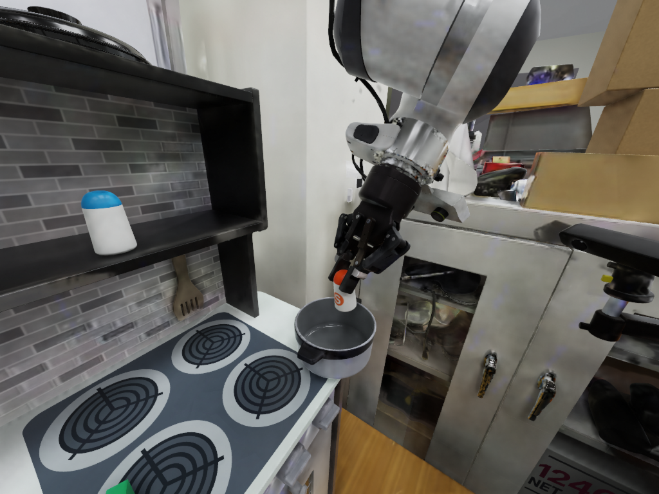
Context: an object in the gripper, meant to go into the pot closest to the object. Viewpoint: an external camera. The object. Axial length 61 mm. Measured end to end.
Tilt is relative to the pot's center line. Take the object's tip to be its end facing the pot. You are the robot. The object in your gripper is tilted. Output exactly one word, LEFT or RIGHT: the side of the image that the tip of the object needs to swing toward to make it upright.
LEFT
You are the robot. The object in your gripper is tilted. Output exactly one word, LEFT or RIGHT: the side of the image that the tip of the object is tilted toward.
RIGHT
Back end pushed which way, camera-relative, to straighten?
Away from the camera.
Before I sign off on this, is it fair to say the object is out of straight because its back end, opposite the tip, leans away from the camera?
No
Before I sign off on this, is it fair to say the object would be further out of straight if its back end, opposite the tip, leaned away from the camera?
No
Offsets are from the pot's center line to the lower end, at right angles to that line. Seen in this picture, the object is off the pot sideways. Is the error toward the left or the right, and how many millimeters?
Toward the right, 14.2 mm
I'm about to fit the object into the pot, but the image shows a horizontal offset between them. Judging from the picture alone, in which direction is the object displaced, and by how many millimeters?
Right, 14.2 mm.
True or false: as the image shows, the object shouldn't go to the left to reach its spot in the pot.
False
